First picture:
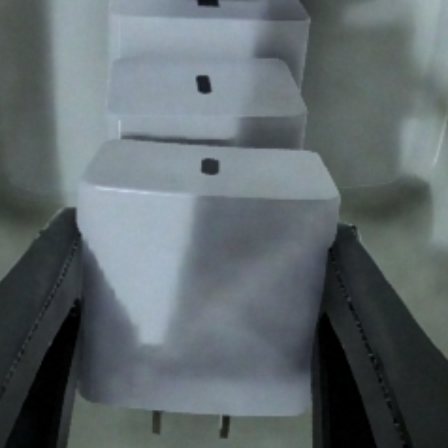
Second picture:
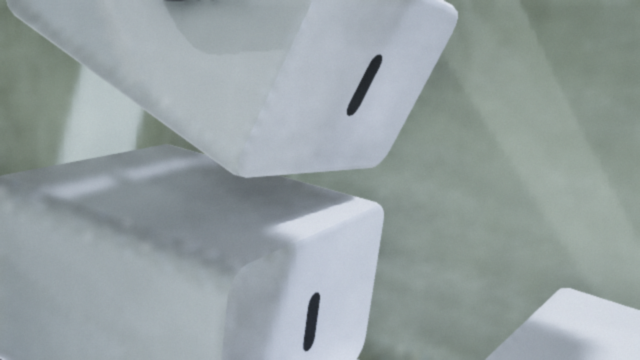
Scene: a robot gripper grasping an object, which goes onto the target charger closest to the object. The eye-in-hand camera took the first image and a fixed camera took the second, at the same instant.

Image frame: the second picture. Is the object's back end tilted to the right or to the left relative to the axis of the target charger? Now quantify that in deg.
18° right
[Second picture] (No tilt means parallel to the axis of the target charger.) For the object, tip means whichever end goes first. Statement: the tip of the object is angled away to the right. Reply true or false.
false
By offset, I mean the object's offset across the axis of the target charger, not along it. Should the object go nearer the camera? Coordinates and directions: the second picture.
Yes
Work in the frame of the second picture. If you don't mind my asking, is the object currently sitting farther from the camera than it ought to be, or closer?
farther
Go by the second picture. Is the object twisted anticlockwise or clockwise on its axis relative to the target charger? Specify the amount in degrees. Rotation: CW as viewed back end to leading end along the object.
1° clockwise
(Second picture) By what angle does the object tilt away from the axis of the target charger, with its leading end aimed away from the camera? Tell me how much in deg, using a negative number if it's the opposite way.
6
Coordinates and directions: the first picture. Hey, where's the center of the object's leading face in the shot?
(204, 246)
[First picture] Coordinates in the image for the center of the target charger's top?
(204, 202)
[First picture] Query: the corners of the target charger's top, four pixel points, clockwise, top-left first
(108, 115), (306, 114), (283, 268), (114, 272)
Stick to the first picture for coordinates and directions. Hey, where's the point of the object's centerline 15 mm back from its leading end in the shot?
(201, 283)
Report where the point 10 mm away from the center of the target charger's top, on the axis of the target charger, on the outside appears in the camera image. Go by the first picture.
(208, 234)
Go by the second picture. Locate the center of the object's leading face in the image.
(204, 97)
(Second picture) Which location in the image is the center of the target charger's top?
(195, 189)
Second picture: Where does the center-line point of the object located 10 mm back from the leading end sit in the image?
(233, 31)
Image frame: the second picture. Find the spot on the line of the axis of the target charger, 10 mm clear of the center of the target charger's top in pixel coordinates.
(200, 120)
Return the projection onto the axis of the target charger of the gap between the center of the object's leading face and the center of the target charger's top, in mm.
13.1
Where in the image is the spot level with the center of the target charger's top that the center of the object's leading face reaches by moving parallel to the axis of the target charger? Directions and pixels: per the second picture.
(196, 187)
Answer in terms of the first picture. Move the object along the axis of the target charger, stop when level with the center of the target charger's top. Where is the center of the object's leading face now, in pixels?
(199, 204)
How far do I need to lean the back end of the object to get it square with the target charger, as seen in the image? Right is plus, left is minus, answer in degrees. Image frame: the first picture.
4°
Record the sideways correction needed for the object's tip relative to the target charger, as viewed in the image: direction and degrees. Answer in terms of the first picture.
Left, 4°
